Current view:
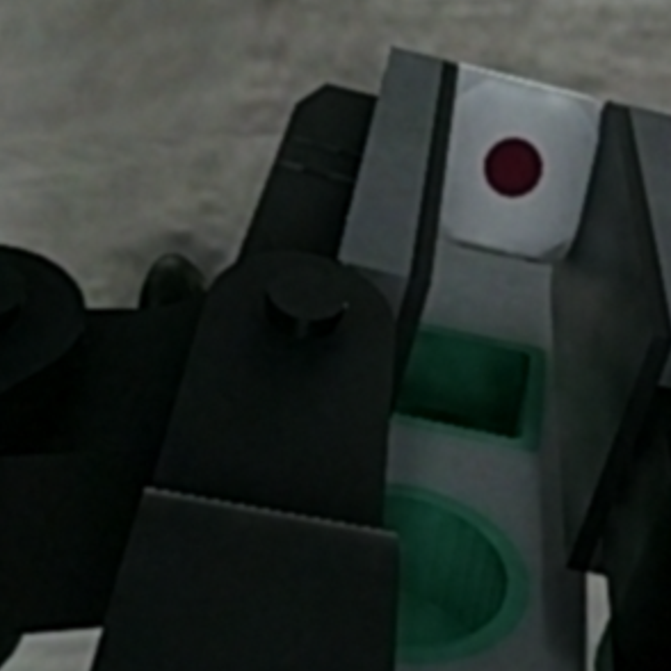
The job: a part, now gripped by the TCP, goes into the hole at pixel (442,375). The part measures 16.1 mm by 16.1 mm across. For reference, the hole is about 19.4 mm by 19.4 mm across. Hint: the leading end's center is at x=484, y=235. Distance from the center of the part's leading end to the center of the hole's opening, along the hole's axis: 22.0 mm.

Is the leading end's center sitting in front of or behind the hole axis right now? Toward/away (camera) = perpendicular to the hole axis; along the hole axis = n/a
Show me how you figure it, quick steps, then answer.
Leading end at x=484, y=235, hole at x=442, y=375
Gap along the axis ≈ 22.0 mm
Pushed straight in, it lands at x=446, y=435
Its miss has a component of 57.0 px toward the viewer
Scale that way ≈ 4.85 px/mm
Offset = 57.0 / 4.85 = 11.8 mm
So: In front
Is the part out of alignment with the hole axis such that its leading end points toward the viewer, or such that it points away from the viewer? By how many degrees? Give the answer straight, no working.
Toward, 13°
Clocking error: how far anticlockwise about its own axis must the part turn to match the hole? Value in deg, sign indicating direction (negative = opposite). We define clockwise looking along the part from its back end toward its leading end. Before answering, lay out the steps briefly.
Across its leading end, its midline runs from x=407, y=216 to x=559, y=253
Matched to the hole, that would run from x=407, y=215 to x=560, y=255
So it's rolled about 8° anticlockwise
So: -8
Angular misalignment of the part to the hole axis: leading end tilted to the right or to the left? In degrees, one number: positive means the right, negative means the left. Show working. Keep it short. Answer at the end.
Leading end at x=484, y=235
10 mm back along its center line: x=508, y=138
If it were straight, that would be at x=501, y=141
The difference has a component of 5.9 px to the right
At about 9.89 px/mm, that's 5.9 / 9.89 = 0.6 mm
Its back end leans asin(0.6 / 10) = 3° that way, so its leading end points to the left
So: -3
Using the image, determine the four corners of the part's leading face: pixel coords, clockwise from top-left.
x=404, y=203, x=547, y=238, x=573, y=270, x=411, y=231
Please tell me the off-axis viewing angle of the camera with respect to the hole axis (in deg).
62°
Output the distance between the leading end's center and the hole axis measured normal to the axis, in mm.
11.9 mm
